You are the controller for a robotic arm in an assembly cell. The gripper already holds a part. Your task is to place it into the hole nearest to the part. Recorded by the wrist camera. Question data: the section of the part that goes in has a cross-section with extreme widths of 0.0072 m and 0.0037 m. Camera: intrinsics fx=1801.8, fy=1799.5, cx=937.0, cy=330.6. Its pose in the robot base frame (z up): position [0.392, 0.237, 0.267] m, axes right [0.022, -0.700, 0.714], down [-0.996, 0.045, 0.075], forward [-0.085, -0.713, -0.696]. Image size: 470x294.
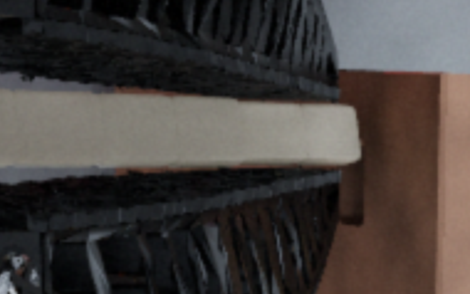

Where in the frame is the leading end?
x=352, y=135

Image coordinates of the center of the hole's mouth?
x=350, y=181

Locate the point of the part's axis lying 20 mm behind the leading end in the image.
x=182, y=132

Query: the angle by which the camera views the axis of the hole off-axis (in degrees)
62

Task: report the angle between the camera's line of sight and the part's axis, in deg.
58

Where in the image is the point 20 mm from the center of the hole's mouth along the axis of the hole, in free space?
x=177, y=179

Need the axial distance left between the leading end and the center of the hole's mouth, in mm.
1.3

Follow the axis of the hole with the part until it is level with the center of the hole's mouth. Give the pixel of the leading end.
x=362, y=136

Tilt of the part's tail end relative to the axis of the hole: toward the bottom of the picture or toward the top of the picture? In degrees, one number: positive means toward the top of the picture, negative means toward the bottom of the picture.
-1

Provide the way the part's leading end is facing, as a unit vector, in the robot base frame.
[0.01, -1.00, -0.07]

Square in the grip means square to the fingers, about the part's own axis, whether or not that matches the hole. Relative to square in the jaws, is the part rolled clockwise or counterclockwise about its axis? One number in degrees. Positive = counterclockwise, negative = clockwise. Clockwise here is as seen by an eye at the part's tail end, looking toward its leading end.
12

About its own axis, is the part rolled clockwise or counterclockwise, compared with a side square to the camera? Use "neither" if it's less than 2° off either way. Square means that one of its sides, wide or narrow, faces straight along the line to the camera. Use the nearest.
counterclockwise

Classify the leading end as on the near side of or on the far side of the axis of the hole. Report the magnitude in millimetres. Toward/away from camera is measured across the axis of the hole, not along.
2.8 mm to the near side

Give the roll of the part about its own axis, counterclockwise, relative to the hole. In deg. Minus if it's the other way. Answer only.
14

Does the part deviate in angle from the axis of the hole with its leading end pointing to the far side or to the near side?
far side

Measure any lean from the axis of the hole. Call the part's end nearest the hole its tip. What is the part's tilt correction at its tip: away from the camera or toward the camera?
The tip needs 4° toward the camera.

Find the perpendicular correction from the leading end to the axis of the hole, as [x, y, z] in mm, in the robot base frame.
[-5.3, 0.0, -2.8]

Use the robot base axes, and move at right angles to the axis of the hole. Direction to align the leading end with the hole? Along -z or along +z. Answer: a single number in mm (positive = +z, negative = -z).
-2.8

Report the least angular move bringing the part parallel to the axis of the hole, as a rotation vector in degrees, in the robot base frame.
[-4, 0, -1]
